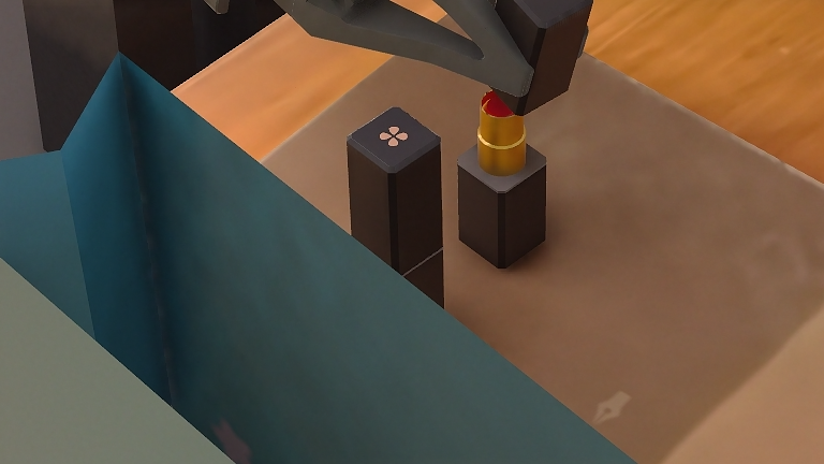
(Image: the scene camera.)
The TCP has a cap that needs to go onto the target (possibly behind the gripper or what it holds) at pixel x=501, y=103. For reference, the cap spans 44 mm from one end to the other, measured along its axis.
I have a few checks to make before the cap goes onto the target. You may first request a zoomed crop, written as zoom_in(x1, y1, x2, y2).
zoom_in(440, 0, 620, 180)
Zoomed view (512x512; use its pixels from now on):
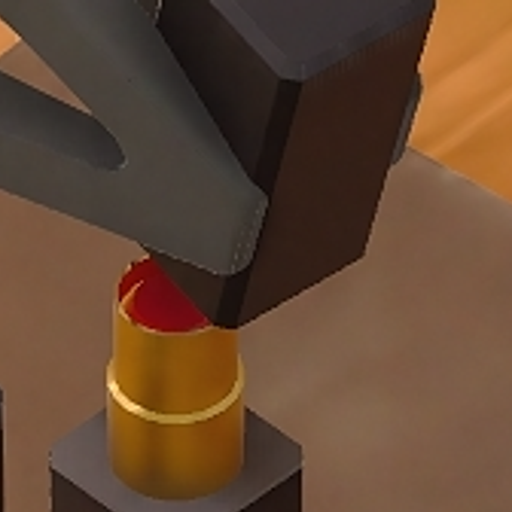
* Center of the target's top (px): (175, 292)
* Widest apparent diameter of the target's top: 126 px
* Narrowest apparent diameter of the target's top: 86 px
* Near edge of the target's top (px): (175, 336)
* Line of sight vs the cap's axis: 38 deg
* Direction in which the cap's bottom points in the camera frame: [-0.13, 0.55, 0.82]
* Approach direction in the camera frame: [0.02, 0.69, 0.72]
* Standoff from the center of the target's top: 8.5 mm
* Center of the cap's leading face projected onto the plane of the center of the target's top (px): (237, 284)
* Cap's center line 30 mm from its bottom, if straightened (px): (238, 9)

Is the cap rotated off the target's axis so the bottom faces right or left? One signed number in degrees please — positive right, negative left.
-9

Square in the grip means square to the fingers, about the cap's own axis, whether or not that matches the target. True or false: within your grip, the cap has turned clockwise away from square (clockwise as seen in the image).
True

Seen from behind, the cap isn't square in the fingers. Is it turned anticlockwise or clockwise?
clockwise

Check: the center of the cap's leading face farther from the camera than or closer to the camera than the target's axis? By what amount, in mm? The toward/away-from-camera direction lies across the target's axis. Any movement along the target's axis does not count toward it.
Farther, 1.3 mm

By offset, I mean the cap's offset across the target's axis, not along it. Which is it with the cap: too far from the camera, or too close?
Too far from the camera, 1.3 mm.

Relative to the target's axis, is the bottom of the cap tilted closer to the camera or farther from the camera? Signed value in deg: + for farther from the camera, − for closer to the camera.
10

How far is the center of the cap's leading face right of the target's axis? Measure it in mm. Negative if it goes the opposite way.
6.4

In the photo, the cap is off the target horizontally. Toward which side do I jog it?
The left side
